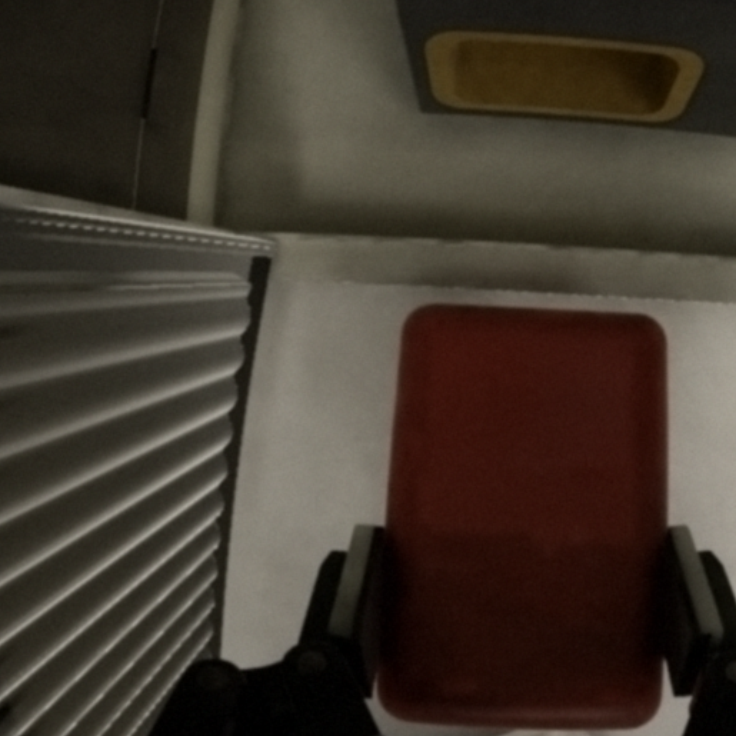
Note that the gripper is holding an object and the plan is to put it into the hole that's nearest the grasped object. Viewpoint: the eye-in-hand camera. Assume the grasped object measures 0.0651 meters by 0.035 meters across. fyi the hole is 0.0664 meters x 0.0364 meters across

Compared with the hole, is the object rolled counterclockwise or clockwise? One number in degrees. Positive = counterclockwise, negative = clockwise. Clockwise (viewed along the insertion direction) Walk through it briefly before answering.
Across its leading end, its midline runs from (421, 315) to (645, 326)
Matched to the hole, that would run from (421, 315) to (645, 326)
So it's rolled about 0°
Answer: 0
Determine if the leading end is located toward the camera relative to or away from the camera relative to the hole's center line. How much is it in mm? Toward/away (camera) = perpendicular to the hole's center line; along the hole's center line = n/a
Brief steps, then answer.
Leading end at (534, 321), hole at (562, 79)
Gap along the axis ≈ 74.0 mm
Pushed straight in, it lands at (546, 73)
Its miss has a component of 5.2 px toward the camera
Scale that way ≈ 1.77 px/mm
Offset = 5.2 / 1.77 = 2.9 mm
Answer: toward, 2.9 mm
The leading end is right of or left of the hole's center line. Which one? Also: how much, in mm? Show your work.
Leading end at (534, 321), hole at (562, 79)
Gap along the axis ≈ 74.0 mm
Pushed straight in, it lands at (546, 73)
Its miss has a component of 15.6 px left
Scale that way ≈ 3.4 px/mm
Offset = 15.6 / 3.4 = 4.6 mm
Answer: left, 4.6 mm
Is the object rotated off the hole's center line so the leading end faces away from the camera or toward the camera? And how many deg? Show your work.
If it were straight, the object would be seen about 78° from end-on
It's seen about 72° from end-on
Its tail end leans 78 - 72 = 6° toward the camera, so its leading end points away from the camera
Answer: away, 6°
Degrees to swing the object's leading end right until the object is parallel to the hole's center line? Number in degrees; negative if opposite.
1
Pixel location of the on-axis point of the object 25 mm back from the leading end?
(530, 417)
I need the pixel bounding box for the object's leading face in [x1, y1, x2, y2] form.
[415, 297, 656, 341]
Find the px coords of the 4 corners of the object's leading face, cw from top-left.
(415, 297), (656, 308), (635, 341), (427, 331)
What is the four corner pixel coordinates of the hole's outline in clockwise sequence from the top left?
(446, 38), (686, 56), (659, 117), (454, 102)
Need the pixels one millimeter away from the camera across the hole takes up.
1.8
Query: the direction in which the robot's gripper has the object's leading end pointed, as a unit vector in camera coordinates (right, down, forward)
[0.04, -0.94, 0.33]
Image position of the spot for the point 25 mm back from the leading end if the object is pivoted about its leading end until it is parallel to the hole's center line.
(528, 418)
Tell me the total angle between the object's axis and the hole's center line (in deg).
7°
